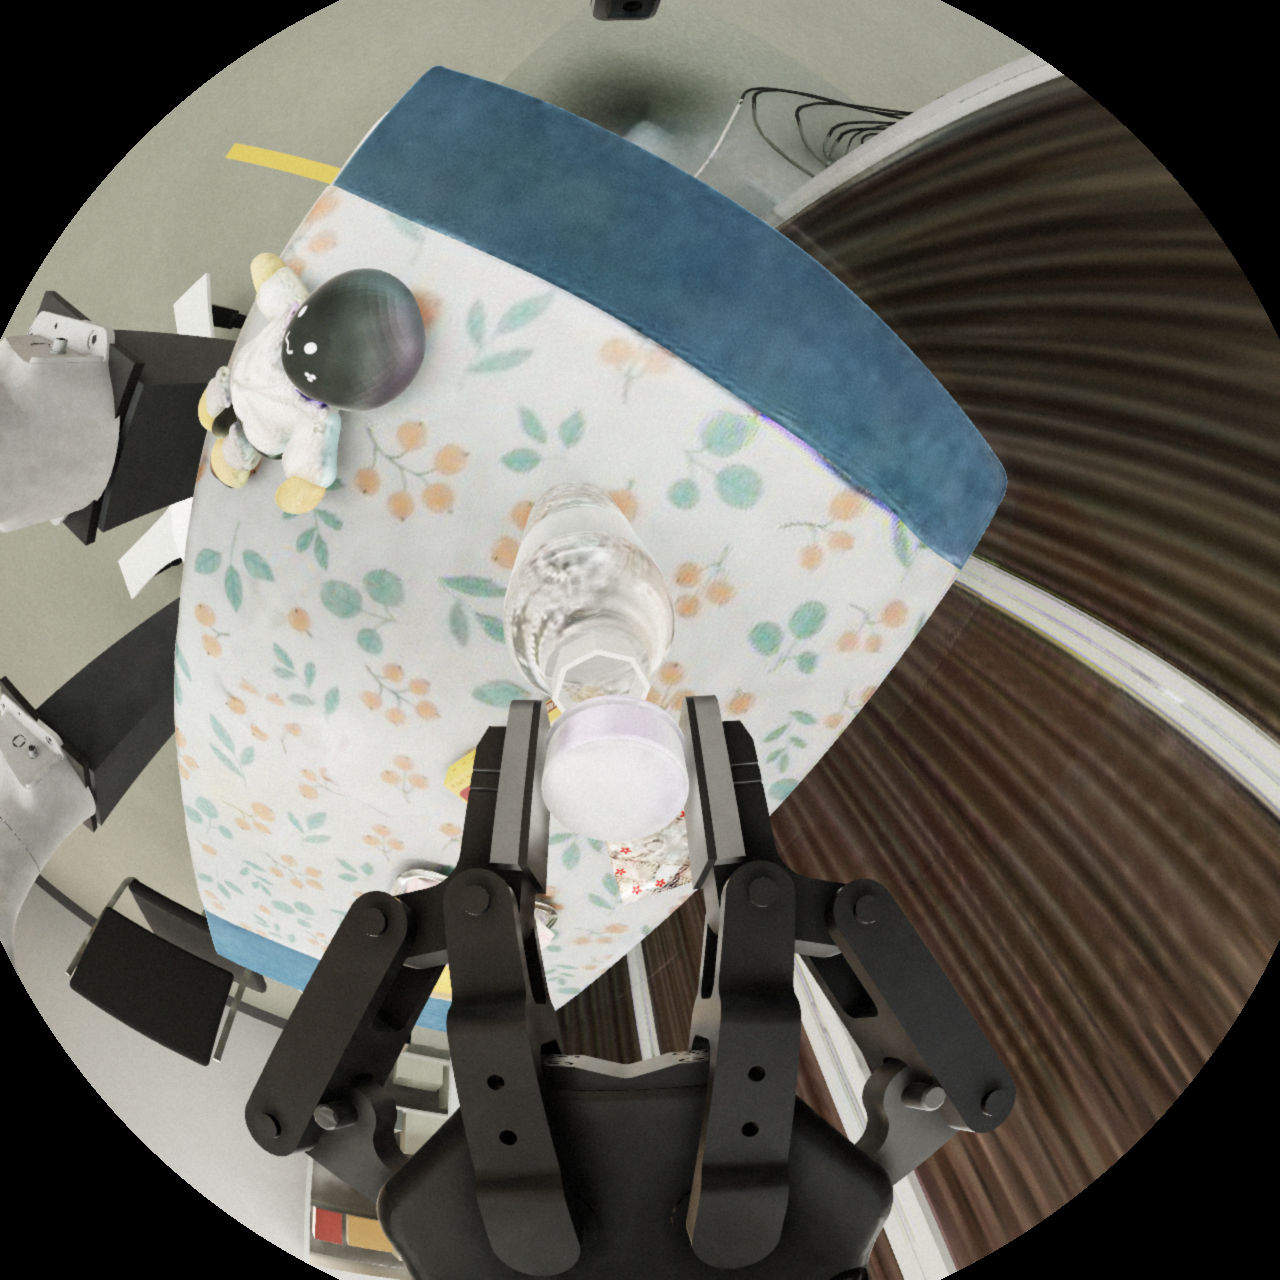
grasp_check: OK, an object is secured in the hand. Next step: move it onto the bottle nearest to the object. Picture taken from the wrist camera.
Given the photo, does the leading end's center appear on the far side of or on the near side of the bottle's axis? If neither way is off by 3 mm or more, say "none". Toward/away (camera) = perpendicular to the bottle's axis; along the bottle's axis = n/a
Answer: none

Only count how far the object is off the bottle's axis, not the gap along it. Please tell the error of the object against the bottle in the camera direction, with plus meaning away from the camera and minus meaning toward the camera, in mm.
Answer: +1.6 mm
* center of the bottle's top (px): (601, 693)
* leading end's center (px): (615, 753)
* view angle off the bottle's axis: 33°
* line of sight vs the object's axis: 39°
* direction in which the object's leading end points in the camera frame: [-0.05, -0.44, 0.90]
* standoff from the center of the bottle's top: 23.1 mm
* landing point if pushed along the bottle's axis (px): (604, 698)
